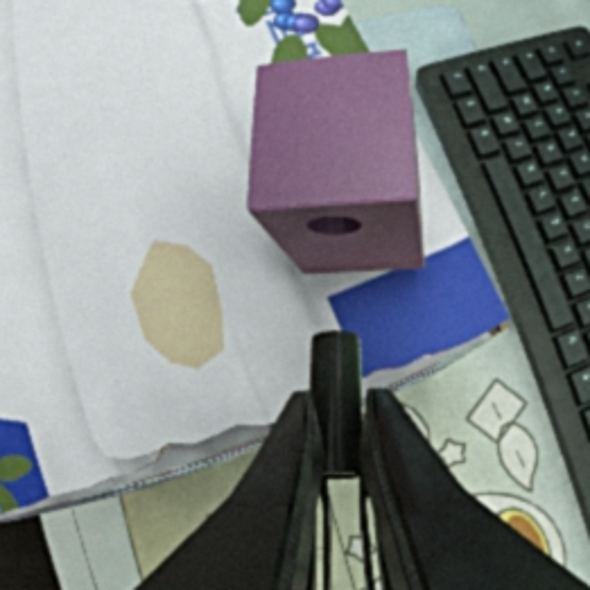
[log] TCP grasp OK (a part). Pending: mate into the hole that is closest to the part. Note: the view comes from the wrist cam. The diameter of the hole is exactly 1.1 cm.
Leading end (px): (335, 338)
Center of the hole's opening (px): (334, 225)
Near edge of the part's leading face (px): (335, 330)
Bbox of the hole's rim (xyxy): [306, 216, 361, 234]
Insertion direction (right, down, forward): [-0.01, -0.94, 0.35]
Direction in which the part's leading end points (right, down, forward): [-0.01, -0.84, 0.54]

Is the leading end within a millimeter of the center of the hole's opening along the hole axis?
No
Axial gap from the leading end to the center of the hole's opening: 24 mm
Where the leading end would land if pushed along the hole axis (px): (334, 218)

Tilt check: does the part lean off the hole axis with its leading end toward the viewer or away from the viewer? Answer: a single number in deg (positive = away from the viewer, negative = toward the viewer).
+12

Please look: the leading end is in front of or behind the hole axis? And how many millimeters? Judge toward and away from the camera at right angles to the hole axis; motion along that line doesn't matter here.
4 mm in front
